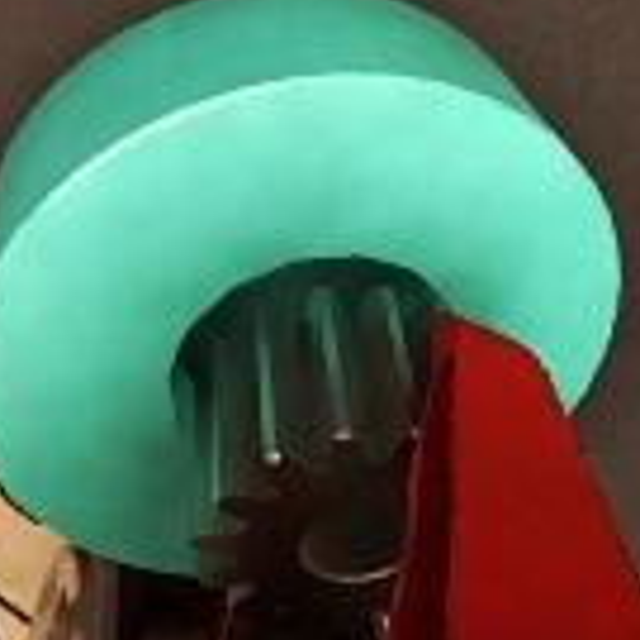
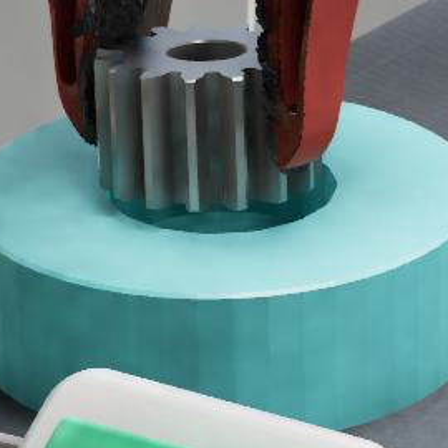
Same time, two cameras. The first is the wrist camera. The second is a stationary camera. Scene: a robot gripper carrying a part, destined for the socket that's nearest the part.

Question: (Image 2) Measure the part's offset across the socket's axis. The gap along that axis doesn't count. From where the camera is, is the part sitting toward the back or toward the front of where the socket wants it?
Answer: front
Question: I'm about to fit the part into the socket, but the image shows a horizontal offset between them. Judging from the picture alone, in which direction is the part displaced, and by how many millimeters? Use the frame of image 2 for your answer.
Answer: Left, 2.0 mm.
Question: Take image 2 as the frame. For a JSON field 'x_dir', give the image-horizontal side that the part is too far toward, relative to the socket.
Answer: left
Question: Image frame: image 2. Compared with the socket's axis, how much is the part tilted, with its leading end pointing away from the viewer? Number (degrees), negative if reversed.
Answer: -7
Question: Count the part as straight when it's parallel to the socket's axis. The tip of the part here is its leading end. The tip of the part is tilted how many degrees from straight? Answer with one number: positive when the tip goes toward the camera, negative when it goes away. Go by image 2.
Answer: +7°
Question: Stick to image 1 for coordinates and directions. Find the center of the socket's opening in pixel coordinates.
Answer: (317, 374)
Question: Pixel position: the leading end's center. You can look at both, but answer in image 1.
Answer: (338, 391)
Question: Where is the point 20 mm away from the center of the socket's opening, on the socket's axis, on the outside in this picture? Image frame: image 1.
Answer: (349, 483)
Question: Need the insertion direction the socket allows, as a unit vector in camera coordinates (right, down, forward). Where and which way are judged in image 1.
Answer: [-0.24, -0.55, 0.80]
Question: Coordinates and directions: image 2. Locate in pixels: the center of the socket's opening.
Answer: (221, 186)
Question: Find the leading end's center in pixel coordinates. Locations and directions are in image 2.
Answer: (210, 179)
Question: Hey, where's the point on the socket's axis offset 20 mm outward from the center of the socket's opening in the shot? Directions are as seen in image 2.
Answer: (218, 88)
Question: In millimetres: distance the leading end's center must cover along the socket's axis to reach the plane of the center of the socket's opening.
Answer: 2.4 mm
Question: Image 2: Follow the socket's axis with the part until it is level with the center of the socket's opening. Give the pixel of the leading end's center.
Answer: (211, 191)
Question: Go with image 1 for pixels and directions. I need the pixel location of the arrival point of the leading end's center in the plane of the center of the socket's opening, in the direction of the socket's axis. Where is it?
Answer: (334, 379)
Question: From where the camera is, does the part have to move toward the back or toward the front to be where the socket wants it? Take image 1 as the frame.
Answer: front
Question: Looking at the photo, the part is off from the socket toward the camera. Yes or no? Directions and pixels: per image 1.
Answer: No
